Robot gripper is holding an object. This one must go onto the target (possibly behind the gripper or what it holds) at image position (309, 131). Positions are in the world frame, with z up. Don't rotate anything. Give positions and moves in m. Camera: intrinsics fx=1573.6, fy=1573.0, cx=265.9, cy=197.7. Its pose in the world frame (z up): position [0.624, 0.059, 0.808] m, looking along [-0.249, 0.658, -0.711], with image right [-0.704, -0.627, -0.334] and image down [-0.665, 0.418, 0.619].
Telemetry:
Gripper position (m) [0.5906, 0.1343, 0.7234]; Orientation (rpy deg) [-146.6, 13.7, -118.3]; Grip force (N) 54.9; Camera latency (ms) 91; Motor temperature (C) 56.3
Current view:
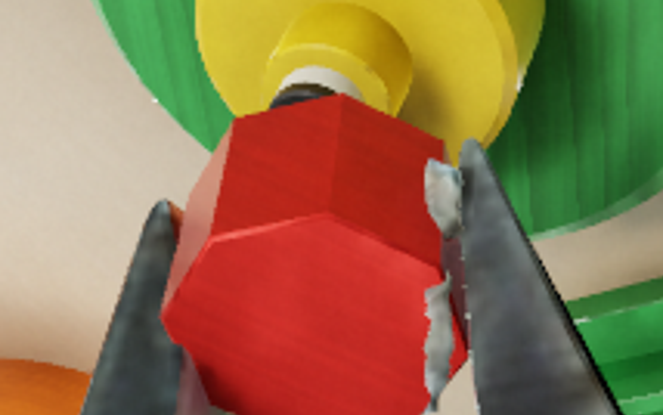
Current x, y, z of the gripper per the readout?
[0.5906, 0.1343, 0.7234]
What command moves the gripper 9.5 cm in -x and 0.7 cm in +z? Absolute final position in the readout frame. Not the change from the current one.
[0.4956, 0.1343, 0.7304]
